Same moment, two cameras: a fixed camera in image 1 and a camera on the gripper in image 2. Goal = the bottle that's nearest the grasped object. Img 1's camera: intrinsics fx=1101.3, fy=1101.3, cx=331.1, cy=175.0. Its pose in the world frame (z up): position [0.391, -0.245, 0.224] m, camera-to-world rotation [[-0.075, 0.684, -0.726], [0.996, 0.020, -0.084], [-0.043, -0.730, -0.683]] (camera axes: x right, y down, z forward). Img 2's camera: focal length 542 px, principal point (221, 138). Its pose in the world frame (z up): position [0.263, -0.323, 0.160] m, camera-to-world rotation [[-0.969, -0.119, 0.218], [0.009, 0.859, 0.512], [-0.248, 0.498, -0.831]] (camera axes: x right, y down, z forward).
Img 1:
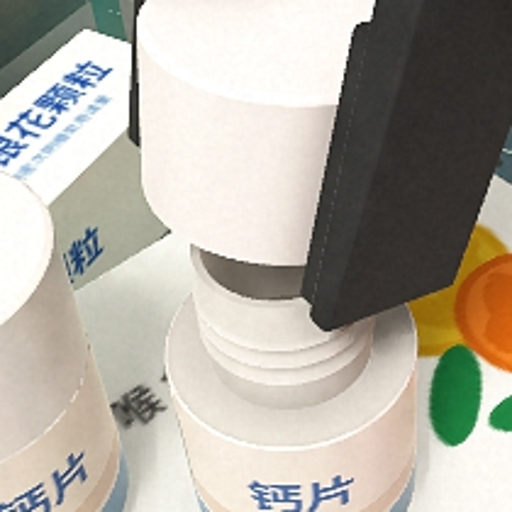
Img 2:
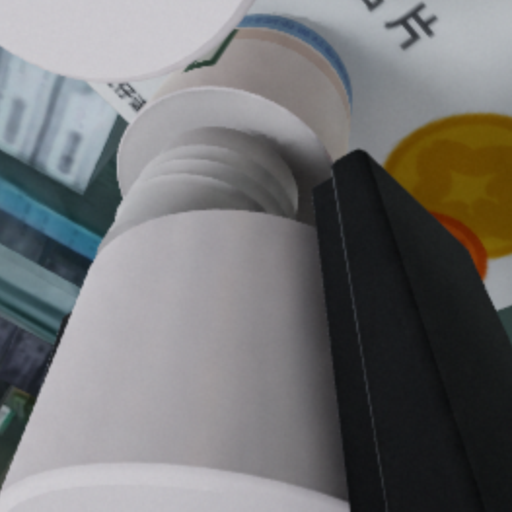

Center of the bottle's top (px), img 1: (279, 238)
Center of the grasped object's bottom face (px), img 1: (279, 177)
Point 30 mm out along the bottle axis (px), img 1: (261, 74)
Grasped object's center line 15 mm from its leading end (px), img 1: (284, 91)
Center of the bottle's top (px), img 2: (181, 290)
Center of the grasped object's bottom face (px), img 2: (238, 320)
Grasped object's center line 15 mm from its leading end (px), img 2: (225, 442)
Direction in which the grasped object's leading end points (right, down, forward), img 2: [0.12, -0.60, 0.79]
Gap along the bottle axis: 3.8 mm
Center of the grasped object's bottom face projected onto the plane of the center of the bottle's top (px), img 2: (245, 299)
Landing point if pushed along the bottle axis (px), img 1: (281, 195)

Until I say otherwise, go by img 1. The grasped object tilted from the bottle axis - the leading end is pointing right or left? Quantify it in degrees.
Left, 7°

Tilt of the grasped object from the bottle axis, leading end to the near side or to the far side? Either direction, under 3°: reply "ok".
Near side

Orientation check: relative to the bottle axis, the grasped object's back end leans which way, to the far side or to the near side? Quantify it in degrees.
Far side, 6°

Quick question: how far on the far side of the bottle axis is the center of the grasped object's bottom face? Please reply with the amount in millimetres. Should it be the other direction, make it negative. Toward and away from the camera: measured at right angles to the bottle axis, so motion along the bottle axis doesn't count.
8.9
